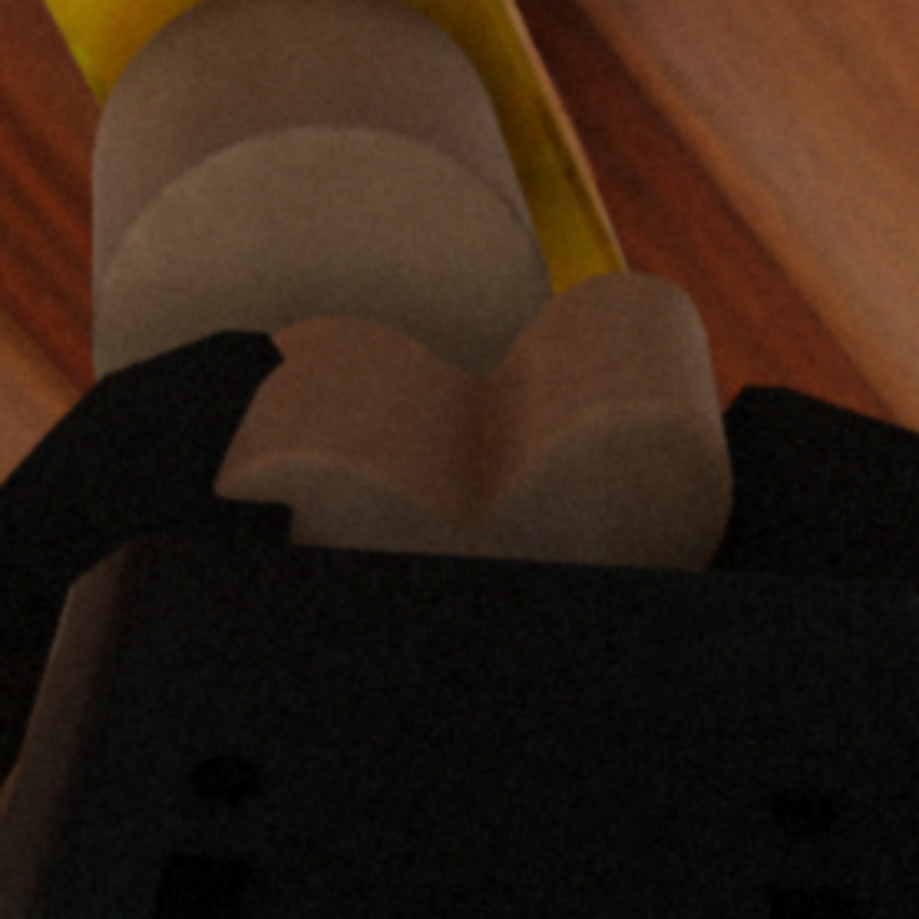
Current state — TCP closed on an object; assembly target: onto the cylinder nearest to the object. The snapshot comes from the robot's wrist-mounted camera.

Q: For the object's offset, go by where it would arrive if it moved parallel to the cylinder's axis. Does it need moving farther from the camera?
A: No.

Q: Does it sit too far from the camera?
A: Yes.

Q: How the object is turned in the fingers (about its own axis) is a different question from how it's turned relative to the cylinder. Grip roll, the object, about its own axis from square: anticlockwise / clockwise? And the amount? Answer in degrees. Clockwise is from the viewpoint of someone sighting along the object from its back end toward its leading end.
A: anticlockwise, 14 degrees

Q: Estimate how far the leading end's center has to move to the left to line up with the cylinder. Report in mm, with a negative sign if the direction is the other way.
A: 8.2

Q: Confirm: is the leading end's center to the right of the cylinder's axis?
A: yes

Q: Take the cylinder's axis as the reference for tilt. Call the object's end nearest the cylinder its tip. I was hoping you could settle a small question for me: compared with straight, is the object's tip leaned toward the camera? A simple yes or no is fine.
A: No

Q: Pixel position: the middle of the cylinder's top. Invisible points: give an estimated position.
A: (328, 341)

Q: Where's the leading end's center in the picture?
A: (507, 510)

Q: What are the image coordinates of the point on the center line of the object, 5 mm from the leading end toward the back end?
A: (506, 540)

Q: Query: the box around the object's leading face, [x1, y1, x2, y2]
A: [240, 253, 765, 760]

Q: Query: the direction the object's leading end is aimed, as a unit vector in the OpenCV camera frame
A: [-0.05, -0.21, 0.98]

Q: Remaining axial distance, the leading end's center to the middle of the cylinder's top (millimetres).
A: 16.6 mm

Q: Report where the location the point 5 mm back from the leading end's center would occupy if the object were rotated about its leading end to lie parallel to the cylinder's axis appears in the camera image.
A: (518, 552)

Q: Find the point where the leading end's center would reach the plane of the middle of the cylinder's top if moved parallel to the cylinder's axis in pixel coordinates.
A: (474, 386)
